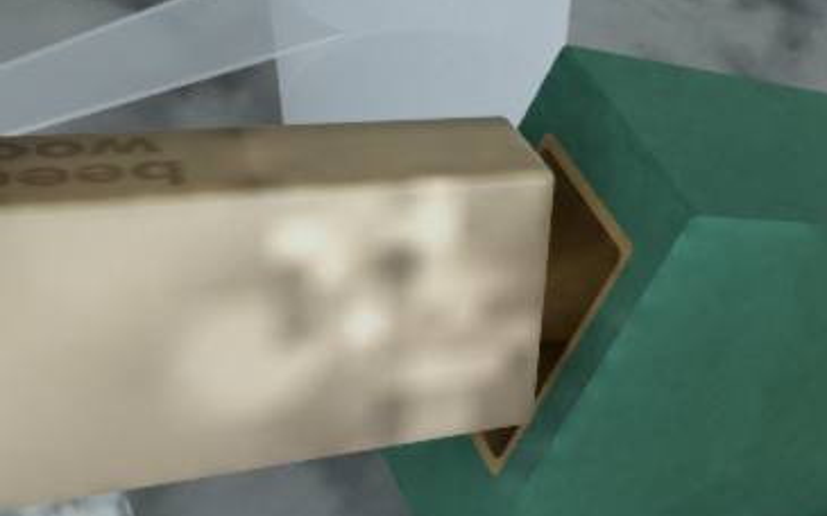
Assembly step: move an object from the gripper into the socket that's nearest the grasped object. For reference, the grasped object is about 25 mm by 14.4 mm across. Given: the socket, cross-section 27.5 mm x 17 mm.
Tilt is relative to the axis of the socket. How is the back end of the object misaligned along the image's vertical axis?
Tilted down

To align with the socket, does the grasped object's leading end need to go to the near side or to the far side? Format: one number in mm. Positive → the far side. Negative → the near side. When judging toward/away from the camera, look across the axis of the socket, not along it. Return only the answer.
10

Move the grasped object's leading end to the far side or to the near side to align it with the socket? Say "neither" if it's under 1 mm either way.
Far side

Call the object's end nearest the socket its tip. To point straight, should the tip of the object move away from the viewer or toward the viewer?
away

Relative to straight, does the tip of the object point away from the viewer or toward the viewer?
toward

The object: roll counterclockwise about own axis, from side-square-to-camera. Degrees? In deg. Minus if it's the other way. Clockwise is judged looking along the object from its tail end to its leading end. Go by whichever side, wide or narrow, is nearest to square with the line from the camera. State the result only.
-28

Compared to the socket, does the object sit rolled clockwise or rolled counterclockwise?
Counterclockwise
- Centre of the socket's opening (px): [521, 302]
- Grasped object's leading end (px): [521, 266]
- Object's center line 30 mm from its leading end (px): [151, 304]
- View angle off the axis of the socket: 54°
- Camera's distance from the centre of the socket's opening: 14.0 cm
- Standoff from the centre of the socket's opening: 8 mm
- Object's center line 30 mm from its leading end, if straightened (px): [185, 257]
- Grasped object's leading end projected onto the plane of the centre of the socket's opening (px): [588, 268]
